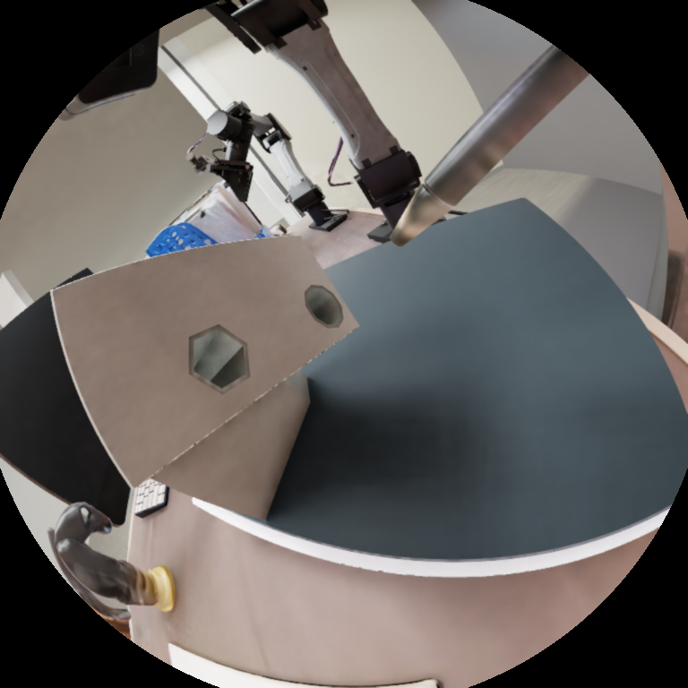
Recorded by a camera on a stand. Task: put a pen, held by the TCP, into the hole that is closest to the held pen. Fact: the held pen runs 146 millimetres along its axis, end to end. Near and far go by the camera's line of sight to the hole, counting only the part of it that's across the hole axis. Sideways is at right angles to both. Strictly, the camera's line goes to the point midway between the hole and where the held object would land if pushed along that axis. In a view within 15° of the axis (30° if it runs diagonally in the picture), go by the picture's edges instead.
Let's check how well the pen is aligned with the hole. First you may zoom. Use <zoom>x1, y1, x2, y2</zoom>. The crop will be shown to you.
<zoom>230, 80, 520, 370</zoom>
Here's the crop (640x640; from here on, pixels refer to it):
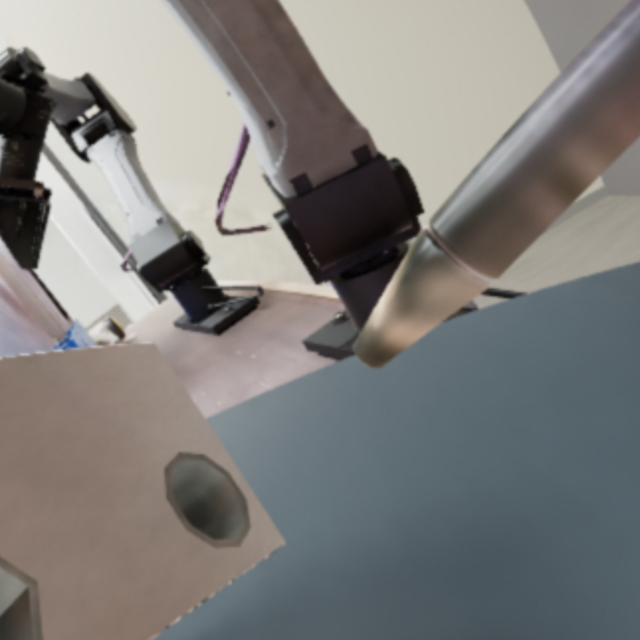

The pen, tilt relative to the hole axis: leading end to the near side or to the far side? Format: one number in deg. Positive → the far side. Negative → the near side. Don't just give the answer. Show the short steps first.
If it were straight, the pen would be seen about 74° from end-on
It's seen about 64° from end-on
Its tail end leans 74 - 64 = 10° to the near side, so its leading end points to the far side
Answer: 10

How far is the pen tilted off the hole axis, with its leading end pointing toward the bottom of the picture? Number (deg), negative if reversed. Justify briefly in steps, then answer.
Leading end at (365,357)
30 mm back along its center line: (534,172)
If it were straight, that would be at (572,219)
The difference has a component of 56.3 px toward the top of the picture
At about 9.7 px/mm, that's 56.3 / 9.7 = 5.8 mm
Its tail end leans asin(5.8 / 30) = 11° that way, so its leading end points toward the bottom of the picture
Answer: 11

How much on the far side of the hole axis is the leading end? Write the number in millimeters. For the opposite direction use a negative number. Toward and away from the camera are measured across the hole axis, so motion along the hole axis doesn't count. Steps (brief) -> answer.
Leading end at (365,357), hole at (209,498)
Gap along the axis ≈ 30.0 mm
Pushed straight in, it lands at (205,479)
Its miss has a component of 9.0 px to the far side
Scale that way ≈ 4.1 px/mm
Offset = 9.0 / 4.1 = 2.2 mm
Answer: 2.2
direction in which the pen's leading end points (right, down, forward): [-0.46, 0.44, 0.77]
